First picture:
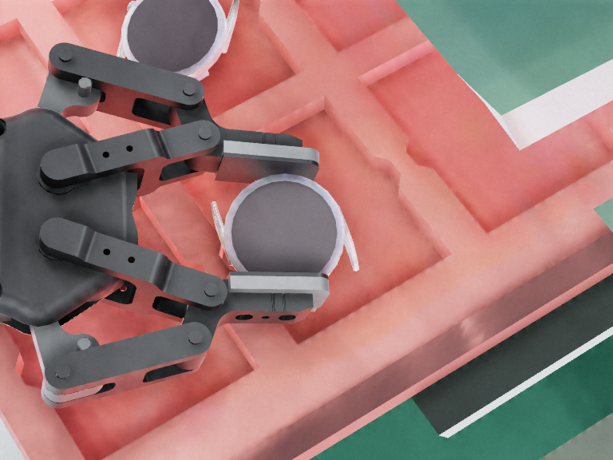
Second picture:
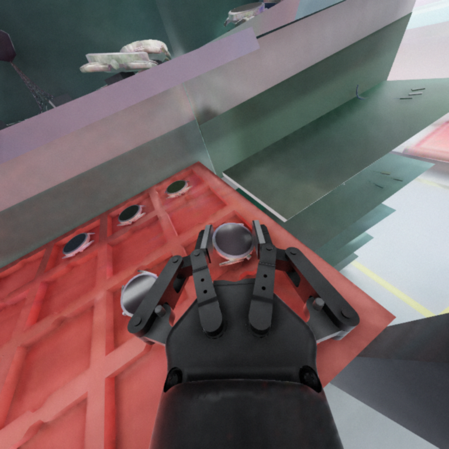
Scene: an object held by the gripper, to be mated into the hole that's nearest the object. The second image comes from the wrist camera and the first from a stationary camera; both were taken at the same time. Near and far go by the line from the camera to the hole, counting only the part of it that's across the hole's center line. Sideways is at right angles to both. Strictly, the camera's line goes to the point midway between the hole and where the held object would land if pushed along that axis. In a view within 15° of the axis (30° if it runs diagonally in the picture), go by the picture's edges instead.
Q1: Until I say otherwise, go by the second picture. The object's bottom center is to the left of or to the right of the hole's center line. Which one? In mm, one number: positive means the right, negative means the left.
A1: 12.2
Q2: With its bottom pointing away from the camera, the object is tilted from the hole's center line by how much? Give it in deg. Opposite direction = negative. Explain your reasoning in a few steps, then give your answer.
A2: Bottom at (232, 243)
10 mm back along its center line: (233, 238)
If it were straight, that would be at (230, 238)
The difference has a component of 1.1 px nearer to the camera
At about 0.75 px/mm, that's 1.1 / 0.75 = 1.5 mm
Its top leans asin(1.5 / 10) = 9° that way, so its bottom points further from the camera
Answer: 9
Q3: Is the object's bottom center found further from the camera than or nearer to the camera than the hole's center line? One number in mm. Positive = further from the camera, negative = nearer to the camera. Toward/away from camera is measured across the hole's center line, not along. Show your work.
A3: The second picture: bottom at (232, 243), hole at (220, 242)
The first picture: bottom at (284, 237), hole at (311, 213)
Let g be the gap along the axis, d the offset away from the second picture's camera, and s the offset to the right in the second picture
s ≈ 12.2 mm
In the second picture it looks -6.9 mm out along the axis: 0.59 g + 0.8 d - 0.04 s = -6.9
In the first picture it looks -10.2 mm across the axis (right is positive): 0.91 d + 0.41 s = -10.2
Solving: g = 11.8 mm, d = -16.7 mm
Answer: -16.7
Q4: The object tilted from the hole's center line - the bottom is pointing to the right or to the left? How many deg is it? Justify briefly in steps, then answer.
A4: Bottom at (232, 243)
10 mm back along its center line: (233, 238)
If it were straight, that would be at (230, 238)
The difference has a component of 3.0 px to the right
At about 0.92 px/mm, that's 3.0 / 0.92 = 3.3 mm
Its top leans asin(3.3 / 10) = 19° that way, so its bottom points to the left
Answer: left, 19°
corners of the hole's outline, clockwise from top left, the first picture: (165, 178), (333, 89), (461, 249), (287, 351)
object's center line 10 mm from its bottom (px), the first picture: (284, 233)
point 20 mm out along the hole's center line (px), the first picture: (312, 187)
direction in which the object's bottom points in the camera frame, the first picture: [0.00, 0.17, 0.99]
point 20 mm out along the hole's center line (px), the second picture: (216, 233)
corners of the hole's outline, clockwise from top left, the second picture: (179, 241), (233, 208), (271, 244), (202, 292)
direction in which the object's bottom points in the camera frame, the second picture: [-0.10, 0.62, 0.78]
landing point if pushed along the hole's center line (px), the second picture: (234, 248)
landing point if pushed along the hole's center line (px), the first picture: (284, 252)
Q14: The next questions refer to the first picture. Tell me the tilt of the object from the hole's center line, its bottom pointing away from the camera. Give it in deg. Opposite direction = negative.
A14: 21
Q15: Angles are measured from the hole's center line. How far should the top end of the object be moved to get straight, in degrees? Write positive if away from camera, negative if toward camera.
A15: +21°
